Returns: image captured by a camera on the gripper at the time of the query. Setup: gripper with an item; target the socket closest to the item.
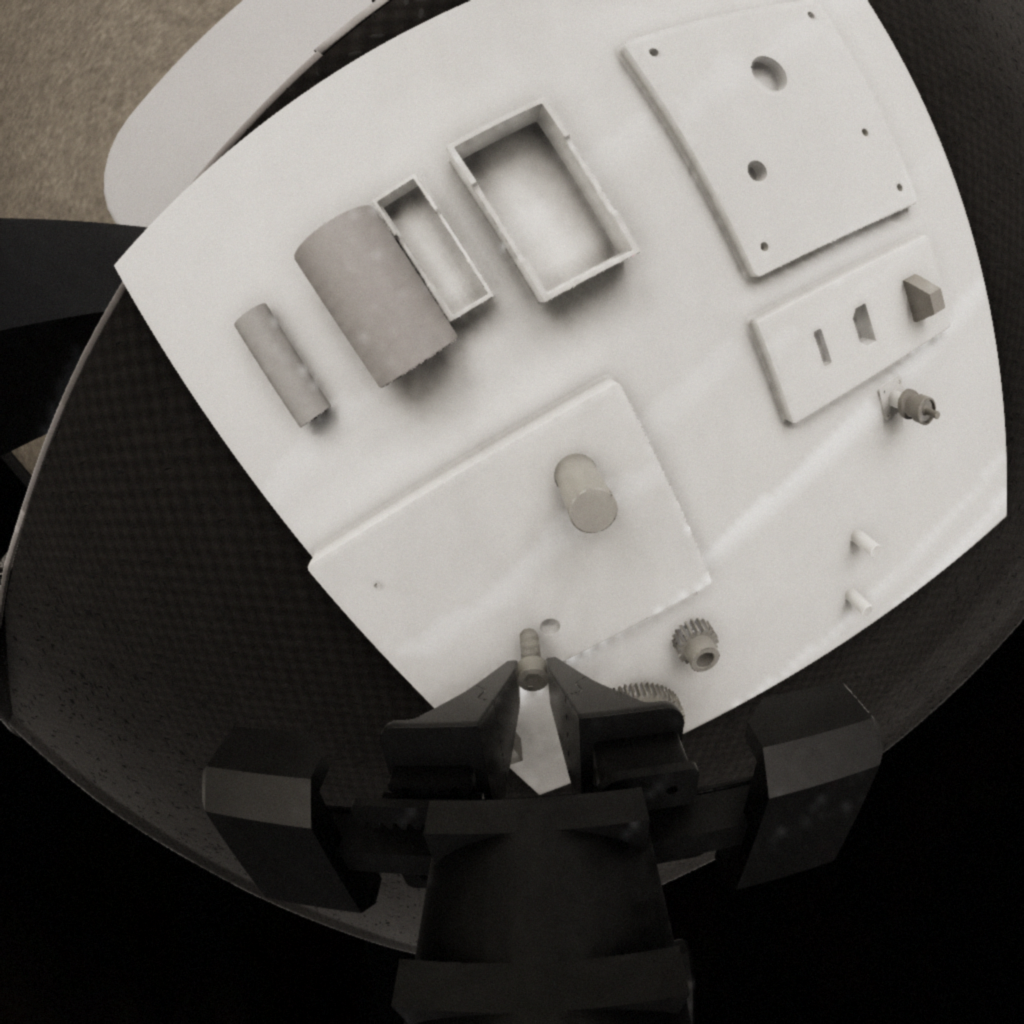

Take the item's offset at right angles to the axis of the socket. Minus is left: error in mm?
-9.9 mm
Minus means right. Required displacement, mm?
-9.9 mm
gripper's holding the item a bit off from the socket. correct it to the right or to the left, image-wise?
to the right
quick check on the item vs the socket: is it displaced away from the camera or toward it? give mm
toward the camera, 2.8 mm
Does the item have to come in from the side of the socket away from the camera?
No
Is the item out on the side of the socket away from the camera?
No
